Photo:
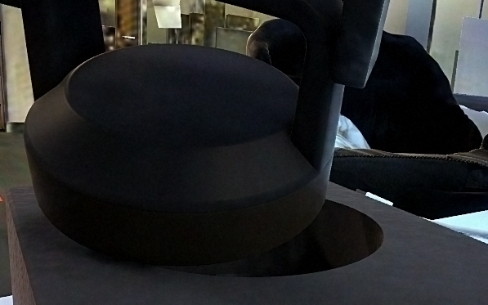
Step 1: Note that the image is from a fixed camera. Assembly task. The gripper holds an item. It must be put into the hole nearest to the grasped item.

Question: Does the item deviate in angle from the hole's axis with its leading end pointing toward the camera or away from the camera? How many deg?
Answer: 22° away
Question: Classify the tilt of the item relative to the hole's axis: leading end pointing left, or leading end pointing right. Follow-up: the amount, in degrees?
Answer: 1° left
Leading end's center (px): [189, 169]
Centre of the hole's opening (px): [244, 220]
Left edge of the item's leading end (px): [39, 162]
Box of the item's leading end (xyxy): [34, 104, 326, 267]
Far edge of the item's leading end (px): [197, 105]
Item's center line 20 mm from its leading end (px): [190, 103]
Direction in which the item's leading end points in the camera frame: [-0.15, 0.80, 0.58]
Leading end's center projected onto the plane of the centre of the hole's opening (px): [188, 219]
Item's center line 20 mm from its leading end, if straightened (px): [190, 95]
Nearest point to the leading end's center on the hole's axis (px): [246, 171]
